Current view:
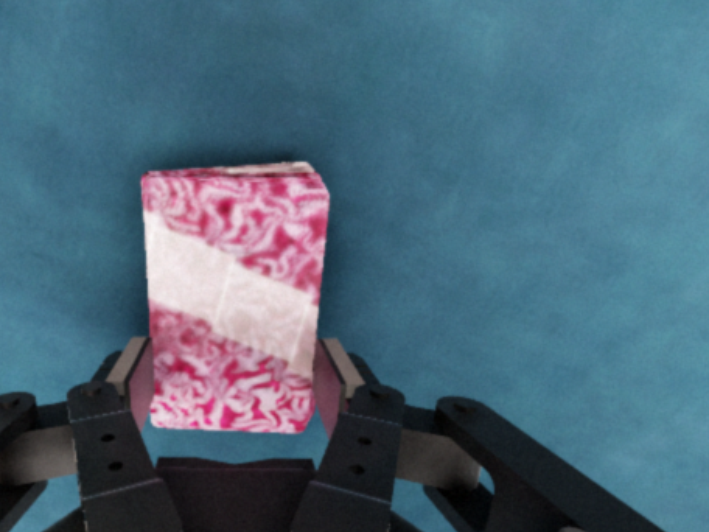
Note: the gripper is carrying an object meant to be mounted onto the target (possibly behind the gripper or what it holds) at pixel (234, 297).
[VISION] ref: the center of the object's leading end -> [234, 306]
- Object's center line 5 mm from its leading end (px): [234, 310]
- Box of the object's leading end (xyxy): [141, 170, 322, 420]
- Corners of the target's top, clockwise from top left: [142, 175], [320, 169], [309, 396], [165, 400]
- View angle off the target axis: 21.0°
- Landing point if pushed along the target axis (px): [233, 298]
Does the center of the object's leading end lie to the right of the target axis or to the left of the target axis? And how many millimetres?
Left, 0.2 mm
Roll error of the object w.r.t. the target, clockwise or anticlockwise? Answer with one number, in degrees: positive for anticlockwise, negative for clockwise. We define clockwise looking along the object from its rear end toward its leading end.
-0.2
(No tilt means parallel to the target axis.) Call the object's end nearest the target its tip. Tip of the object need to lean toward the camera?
Yes
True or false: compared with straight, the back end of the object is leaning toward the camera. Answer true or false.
true
